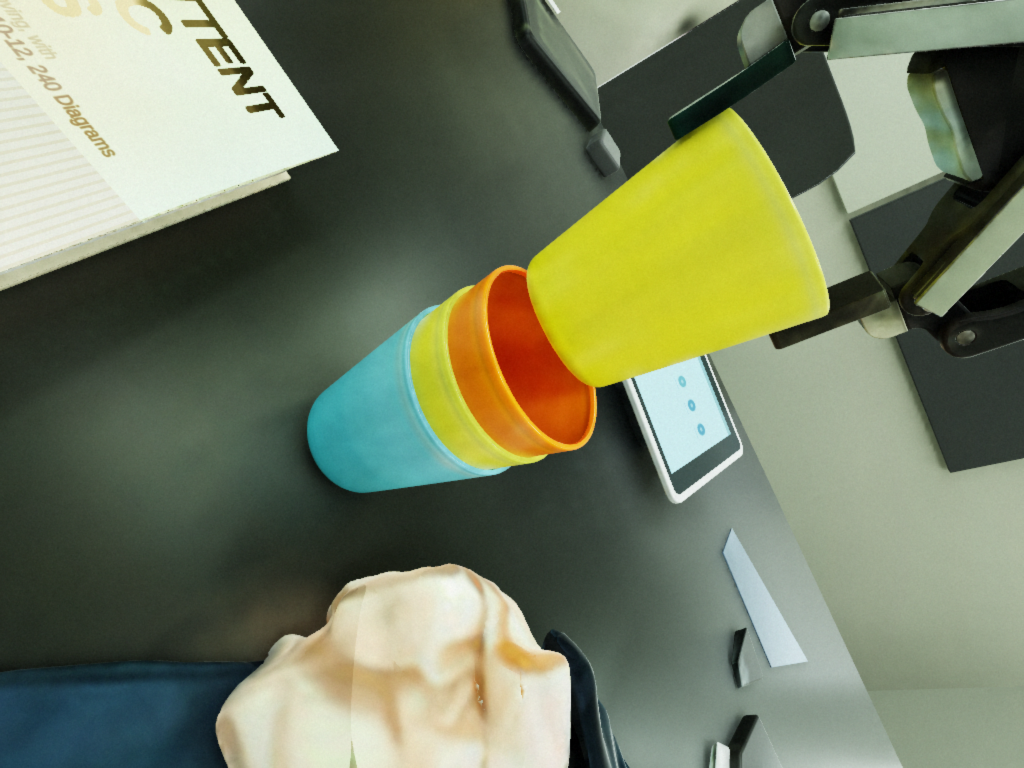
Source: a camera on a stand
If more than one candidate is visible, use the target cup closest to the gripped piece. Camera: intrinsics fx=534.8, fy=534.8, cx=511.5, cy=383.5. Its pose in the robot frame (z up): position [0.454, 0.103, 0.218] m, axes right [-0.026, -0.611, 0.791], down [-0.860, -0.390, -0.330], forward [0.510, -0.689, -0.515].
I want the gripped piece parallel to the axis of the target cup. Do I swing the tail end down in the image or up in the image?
down
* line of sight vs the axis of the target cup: 64°
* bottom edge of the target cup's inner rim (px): (584, 439)
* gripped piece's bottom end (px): (559, 327)
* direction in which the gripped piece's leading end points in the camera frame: [-0.83, 0.42, 0.37]
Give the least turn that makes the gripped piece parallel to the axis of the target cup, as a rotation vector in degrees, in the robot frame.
[-5, -9, 0]
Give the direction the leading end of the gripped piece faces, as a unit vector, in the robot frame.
[-0.15, 0.09, -0.98]
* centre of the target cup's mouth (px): (547, 354)
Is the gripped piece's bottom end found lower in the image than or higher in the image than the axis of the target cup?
higher
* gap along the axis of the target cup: 7.7 mm
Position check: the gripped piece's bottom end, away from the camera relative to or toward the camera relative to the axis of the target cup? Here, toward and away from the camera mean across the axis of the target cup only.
away
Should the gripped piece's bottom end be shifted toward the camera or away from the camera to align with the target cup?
toward
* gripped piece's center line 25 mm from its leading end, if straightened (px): (615, 301)
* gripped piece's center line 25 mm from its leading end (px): (616, 296)
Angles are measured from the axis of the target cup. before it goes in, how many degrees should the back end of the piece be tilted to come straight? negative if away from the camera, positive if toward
+9°
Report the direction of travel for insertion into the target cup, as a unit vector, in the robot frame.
[0.00, 0.00, -1.00]
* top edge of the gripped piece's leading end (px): (529, 268)
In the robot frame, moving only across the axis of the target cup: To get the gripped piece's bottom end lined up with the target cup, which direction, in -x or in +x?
-x
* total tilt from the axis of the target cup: 10°
